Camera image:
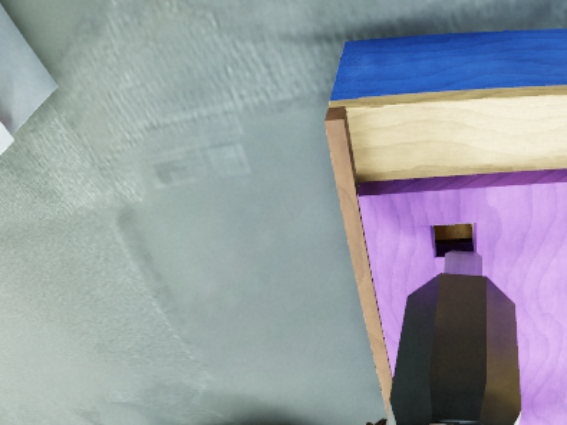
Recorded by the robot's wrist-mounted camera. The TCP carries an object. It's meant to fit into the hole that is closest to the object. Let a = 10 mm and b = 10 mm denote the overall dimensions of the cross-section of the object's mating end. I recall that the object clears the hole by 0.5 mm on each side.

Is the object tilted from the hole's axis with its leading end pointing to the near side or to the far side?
far side
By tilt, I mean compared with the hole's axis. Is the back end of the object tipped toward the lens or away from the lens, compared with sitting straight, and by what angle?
Toward the lens, 9°
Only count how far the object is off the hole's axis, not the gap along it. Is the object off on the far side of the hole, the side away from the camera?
Yes
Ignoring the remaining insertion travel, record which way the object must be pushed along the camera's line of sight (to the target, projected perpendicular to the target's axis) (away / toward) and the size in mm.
Toward, 4.4 mm
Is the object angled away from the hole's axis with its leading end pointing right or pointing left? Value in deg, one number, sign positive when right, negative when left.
5
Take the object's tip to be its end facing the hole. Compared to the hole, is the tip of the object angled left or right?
Right.
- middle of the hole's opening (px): (454, 241)
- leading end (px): (463, 261)
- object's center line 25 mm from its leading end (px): (459, 319)
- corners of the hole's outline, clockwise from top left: (431, 226), (474, 224), (475, 255), (434, 258)
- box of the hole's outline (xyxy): [431, 224, 475, 258]
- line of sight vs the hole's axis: 42°
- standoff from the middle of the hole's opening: 0.0036 m
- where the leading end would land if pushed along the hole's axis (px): (462, 252)
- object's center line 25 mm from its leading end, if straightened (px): (470, 330)
